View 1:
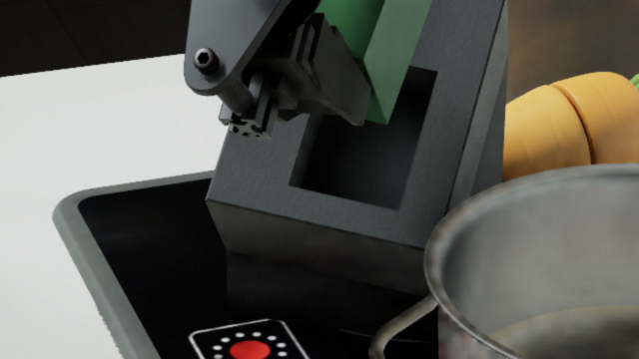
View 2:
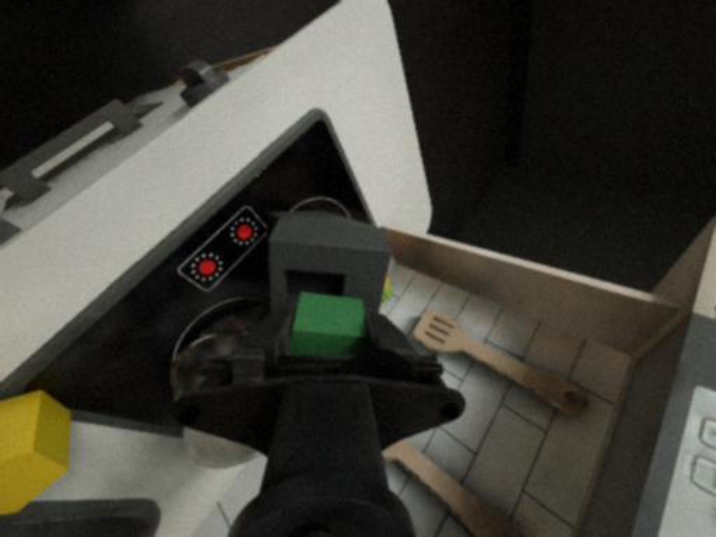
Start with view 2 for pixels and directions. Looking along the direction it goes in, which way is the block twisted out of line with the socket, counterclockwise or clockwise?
It's twisted 3° clockwise out of line.
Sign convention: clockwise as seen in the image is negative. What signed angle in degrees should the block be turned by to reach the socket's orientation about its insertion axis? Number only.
3
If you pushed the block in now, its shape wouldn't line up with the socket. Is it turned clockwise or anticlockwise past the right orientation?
It's turned clockwise past it.
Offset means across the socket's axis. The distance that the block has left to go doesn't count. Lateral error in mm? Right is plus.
11 mm
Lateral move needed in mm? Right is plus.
-11 mm
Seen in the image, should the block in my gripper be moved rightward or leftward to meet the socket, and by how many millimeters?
Leftward, 11 mm
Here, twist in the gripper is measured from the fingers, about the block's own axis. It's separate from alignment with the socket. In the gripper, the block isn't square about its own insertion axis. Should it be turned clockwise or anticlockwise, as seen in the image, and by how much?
anticlockwise, 7°
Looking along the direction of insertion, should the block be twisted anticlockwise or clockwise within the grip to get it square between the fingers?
anticlockwise
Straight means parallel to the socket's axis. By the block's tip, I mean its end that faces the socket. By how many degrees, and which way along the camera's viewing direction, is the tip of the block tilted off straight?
5° away from the camera
